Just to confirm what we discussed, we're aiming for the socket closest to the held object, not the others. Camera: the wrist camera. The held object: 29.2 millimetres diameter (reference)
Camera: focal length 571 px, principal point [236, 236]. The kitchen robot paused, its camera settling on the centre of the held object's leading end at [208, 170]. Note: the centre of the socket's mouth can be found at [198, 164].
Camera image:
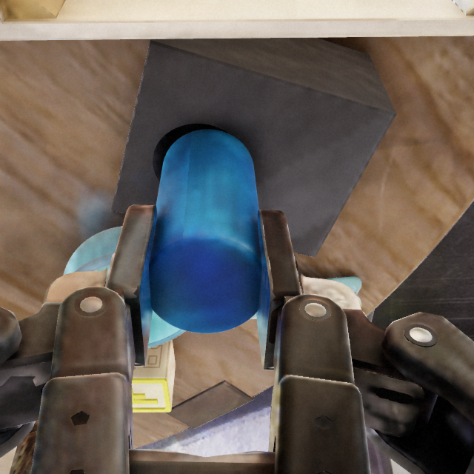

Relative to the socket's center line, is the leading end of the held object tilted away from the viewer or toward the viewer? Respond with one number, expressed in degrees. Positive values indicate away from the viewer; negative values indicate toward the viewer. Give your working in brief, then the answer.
If it were straight, the held object would be seen about 35° from end-on
It's seen about 27° from end-on
Its back end leans 35 - 27 = 8° toward the viewer, so its leading end points away from the viewer
Answer: 8
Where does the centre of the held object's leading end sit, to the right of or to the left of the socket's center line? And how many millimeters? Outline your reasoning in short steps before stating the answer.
Leading end at [208, 170], socket at [198, 164]
Gap along the axis ≈ 3.5 mm
Pushed straight in, it lands at [208, 164]
Its miss has a component of 9.7 px to the right
Scale that way ≈ 3.08 px/mm
Offset = 9.7 / 3.08 = 3.1 mm
Answer: 3.1 mm right
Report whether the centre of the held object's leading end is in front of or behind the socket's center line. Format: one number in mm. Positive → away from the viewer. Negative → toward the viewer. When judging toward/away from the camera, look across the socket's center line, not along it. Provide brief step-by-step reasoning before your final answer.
Leading end at [208, 170], socket at [198, 164]
Gap along the axis ≈ 3.5 mm
Pushed straight in, it lands at [208, 164]
Its miss has a component of 0.1 px away from the viewer
Scale that way ≈ 2.57 px/mm
Offset = 0.1 / 2.57 = 0.0 mm
Answer: 0.0
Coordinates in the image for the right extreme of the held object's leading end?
[253, 172]
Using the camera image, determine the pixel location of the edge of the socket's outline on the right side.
[244, 166]
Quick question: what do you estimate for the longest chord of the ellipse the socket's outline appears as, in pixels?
92
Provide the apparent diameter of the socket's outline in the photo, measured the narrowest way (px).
77
